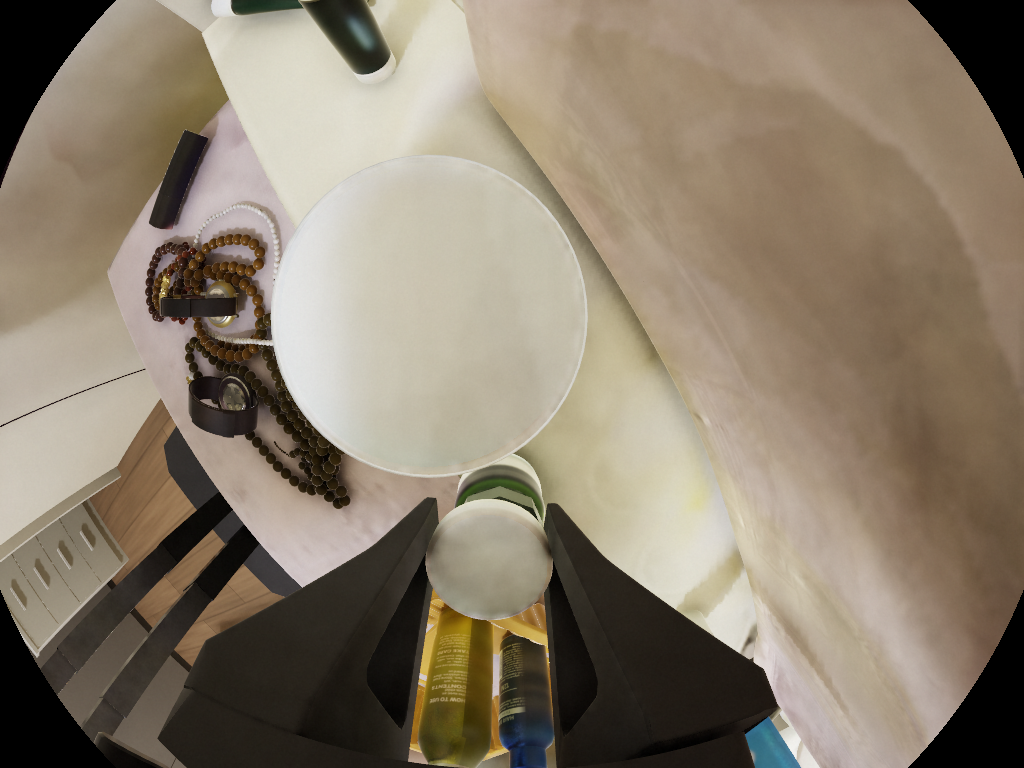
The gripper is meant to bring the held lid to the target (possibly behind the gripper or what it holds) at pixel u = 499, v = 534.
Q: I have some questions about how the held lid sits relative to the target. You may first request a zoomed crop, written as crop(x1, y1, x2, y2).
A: crop(390, 440, 620, 670)
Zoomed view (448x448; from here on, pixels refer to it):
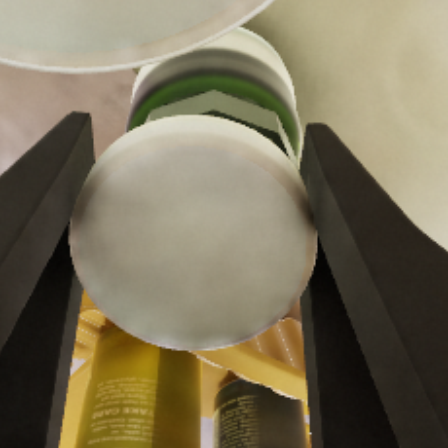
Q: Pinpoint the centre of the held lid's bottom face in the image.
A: (194, 224)
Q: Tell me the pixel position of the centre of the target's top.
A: (212, 184)
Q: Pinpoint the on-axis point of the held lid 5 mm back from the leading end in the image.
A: (193, 239)
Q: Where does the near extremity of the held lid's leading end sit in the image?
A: (197, 114)
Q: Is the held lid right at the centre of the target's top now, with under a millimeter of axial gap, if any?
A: No
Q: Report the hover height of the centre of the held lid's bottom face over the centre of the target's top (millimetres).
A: 12.5 mm
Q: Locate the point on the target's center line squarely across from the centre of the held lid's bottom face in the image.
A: (212, 236)
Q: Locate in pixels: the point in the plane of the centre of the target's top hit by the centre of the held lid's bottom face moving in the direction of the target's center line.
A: (196, 173)
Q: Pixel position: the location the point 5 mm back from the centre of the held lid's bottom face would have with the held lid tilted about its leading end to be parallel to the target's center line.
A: (193, 248)
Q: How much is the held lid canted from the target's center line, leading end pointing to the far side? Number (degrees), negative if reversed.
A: 16
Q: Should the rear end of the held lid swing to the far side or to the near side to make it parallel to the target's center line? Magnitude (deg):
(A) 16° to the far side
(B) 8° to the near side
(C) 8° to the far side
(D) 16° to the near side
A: A
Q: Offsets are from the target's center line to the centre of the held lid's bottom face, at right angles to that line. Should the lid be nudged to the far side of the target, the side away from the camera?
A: Yes
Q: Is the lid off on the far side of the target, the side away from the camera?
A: No
